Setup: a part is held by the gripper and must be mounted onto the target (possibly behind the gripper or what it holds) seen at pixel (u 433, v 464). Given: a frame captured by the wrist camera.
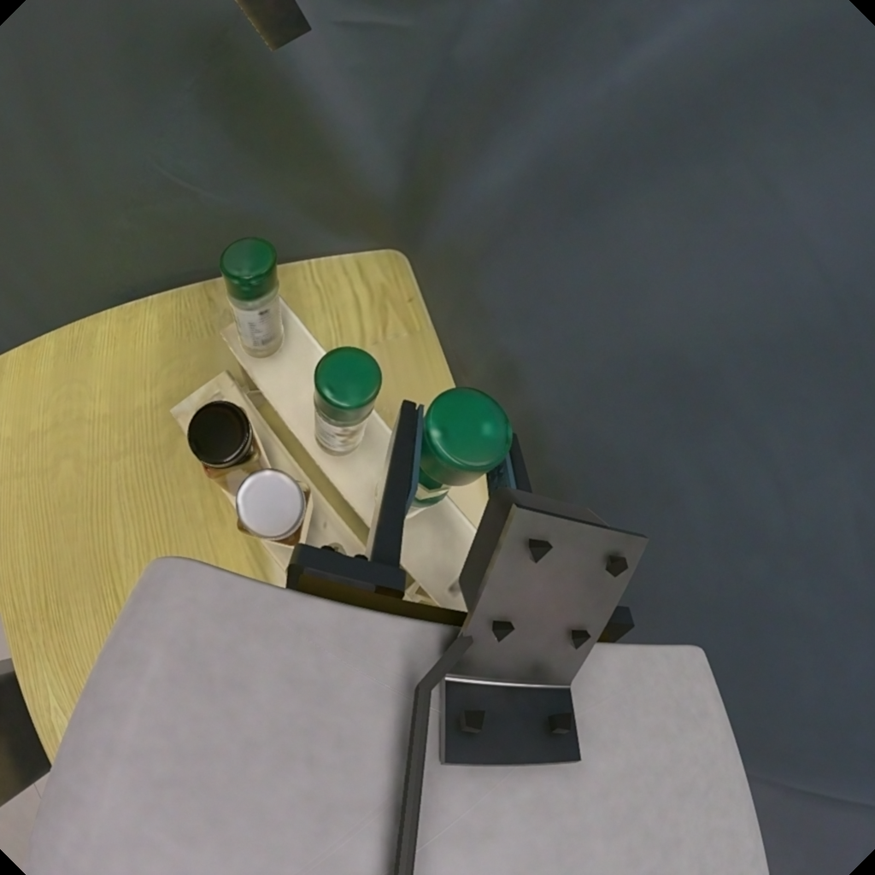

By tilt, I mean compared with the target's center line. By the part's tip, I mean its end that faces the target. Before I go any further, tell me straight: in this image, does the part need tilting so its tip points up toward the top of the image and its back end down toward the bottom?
Yes

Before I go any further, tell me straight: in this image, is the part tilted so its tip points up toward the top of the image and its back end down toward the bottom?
No
